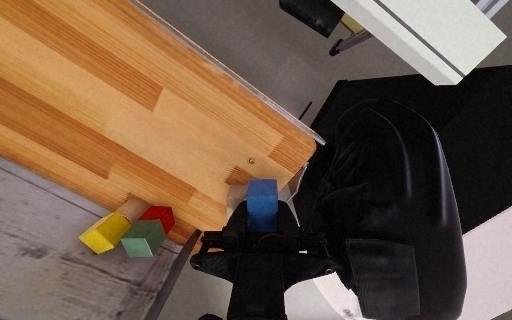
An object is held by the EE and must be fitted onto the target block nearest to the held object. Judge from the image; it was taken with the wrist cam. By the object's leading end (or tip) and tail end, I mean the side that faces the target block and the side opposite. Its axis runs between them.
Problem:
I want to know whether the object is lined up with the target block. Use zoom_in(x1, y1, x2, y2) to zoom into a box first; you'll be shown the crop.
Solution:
zoom_in(180, 120, 320, 260)
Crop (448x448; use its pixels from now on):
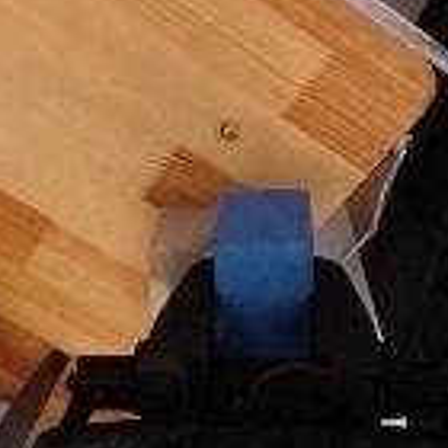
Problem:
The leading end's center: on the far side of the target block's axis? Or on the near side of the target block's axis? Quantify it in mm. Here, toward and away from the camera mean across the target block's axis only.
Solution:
Near side, 29.0 mm
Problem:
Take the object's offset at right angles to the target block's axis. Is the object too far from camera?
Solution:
No
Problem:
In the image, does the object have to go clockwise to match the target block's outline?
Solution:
Yes.
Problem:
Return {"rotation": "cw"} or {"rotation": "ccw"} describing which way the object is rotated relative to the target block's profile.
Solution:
{"rotation": "ccw"}
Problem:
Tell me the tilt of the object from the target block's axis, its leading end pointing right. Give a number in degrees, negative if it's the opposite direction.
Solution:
1
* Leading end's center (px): (268, 265)
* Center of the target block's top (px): (188, 319)
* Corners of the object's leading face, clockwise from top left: (221, 188), (309, 187), (310, 335), (233, 334)
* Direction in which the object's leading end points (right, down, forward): [0.07, -0.38, 0.92]
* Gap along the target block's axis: 0.8 mm
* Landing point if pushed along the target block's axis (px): (268, 264)
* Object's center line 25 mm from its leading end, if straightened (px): (267, 317)
